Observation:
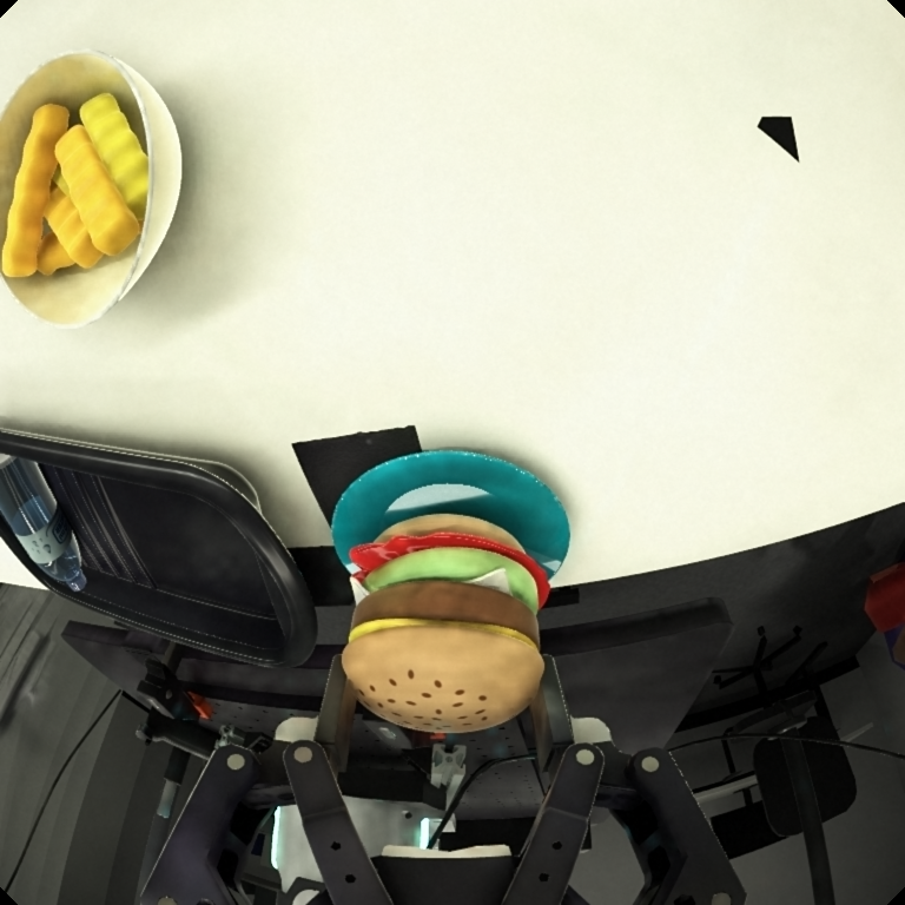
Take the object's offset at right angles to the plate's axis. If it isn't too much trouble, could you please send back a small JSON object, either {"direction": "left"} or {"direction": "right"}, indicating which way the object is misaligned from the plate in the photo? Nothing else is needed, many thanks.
{"direction": "left"}

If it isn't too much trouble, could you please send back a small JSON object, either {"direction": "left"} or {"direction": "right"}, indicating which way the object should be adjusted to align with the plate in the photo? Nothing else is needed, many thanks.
{"direction": "right"}

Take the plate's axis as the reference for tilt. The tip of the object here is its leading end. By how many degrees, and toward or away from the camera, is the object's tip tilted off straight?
5 degrees, toward the camera.
